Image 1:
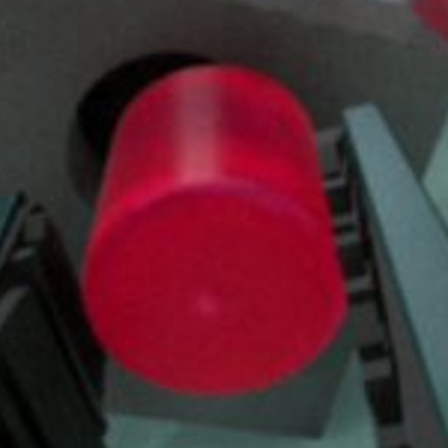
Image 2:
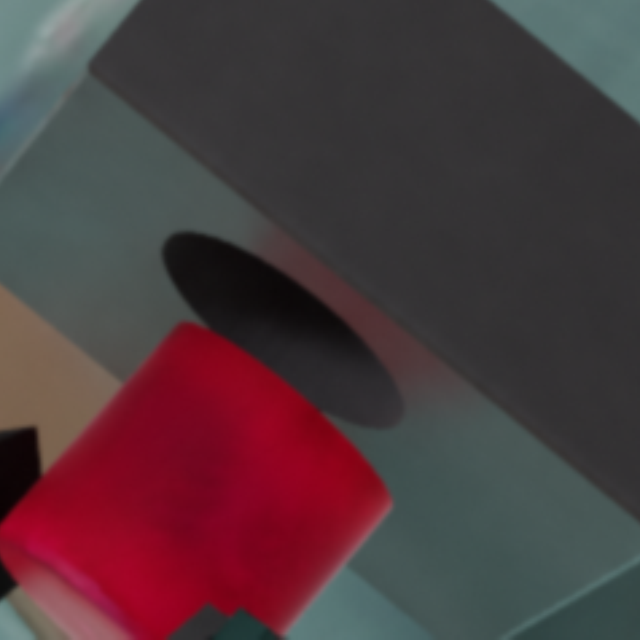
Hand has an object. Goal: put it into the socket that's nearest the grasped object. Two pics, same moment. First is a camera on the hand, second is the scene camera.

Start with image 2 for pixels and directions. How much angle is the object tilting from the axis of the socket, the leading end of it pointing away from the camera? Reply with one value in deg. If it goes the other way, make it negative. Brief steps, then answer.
Leading end at (284, 416)
20 mm back along its center line: (153, 565)
If it were straight, that would be at (165, 568)
The difference has a component of 5.9 px away from the camera
At about 2.71 px/mm, that's 5.9 / 2.71 = 2.2 mm
Its back end leans asin(2.2 / 20) = 6° that way, so its leading end points towards the camera
=> -6

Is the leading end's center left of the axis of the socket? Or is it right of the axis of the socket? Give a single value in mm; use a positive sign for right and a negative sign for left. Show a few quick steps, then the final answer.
Leading end at (284, 416), socket at (281, 331)
Gap along the axis ≈ 8.1 mm
Pushed straight in, it lands at (331, 355)
Its miss has a component of 54.2 px right
Scale that way ≈ 9.88 px/mm
Offset = 54.2 / 9.88 = 5.5 mm
=> 5.5

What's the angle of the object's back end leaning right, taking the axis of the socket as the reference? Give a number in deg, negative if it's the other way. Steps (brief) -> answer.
Leading end at (284, 416)
20 mm back along its center line: (153, 565)
If it were straight, that would be at (165, 568)
The difference has a component of 11.3 px left
At about 10.09 px/mm, that's 11.3 / 10.09 = 1.1 mm
Its back end leans asin(1.1 / 20) = 3° that way, so its leading end points right
=> -3

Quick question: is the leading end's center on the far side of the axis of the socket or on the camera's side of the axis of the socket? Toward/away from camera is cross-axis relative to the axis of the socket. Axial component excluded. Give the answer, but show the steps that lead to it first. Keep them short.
Image 2: leading end at (284, 416), socket at (281, 331)
Image 1: leading end at (214, 155), socket at (168, 147)
Let g be the gap along the axis, d the offset away from image 2's camera, and s the offset to the right in image 2
s ≈ 5.5 mm
In image 2 it looks 6.5 mm out along the axis: 0.95 g + 0.31 d = 6.5
In image 1 it looks 1.5 mm out along the axis: 0.44 g + 0.87 d + 0.22 s = 1.5
Solving: g = 8.1 mm, d = -3.7 mm
=> camera's side

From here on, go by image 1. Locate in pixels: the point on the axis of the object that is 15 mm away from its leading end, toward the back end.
(214, 221)

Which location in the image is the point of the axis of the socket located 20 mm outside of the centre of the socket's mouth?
(172, 219)

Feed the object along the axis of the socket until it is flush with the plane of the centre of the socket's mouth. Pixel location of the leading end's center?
(209, 130)

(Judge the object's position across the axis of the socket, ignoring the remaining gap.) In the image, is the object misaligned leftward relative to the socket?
No

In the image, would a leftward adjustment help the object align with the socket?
Yes

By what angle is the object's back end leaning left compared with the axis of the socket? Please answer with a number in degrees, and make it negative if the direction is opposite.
5

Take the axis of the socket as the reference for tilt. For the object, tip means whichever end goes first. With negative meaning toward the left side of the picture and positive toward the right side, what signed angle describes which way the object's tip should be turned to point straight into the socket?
-5°
